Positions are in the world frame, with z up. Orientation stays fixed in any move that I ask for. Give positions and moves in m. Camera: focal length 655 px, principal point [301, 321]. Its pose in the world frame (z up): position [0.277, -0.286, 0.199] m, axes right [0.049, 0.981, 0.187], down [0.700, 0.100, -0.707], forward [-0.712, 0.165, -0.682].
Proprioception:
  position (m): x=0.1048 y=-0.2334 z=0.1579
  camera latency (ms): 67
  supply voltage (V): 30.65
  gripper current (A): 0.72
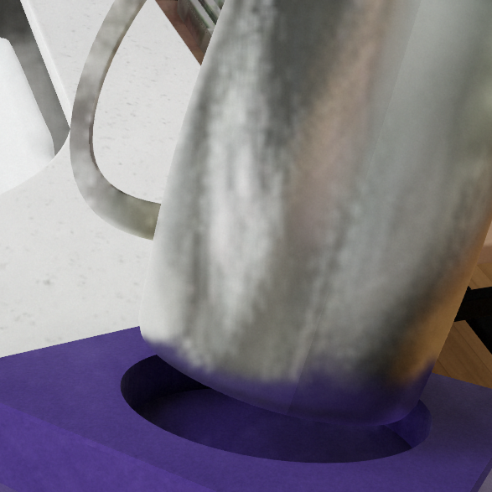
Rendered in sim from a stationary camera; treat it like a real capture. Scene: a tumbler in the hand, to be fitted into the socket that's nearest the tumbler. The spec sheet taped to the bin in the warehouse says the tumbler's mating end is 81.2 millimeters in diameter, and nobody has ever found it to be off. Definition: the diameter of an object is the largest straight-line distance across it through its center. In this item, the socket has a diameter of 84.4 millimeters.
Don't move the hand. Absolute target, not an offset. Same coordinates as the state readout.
x=0.1048 y=-0.2334 z=0.1579
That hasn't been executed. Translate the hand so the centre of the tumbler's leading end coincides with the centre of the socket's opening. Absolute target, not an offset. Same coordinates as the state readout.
x=0.1132 y=-0.2327 z=0.1553
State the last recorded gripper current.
0.72 A
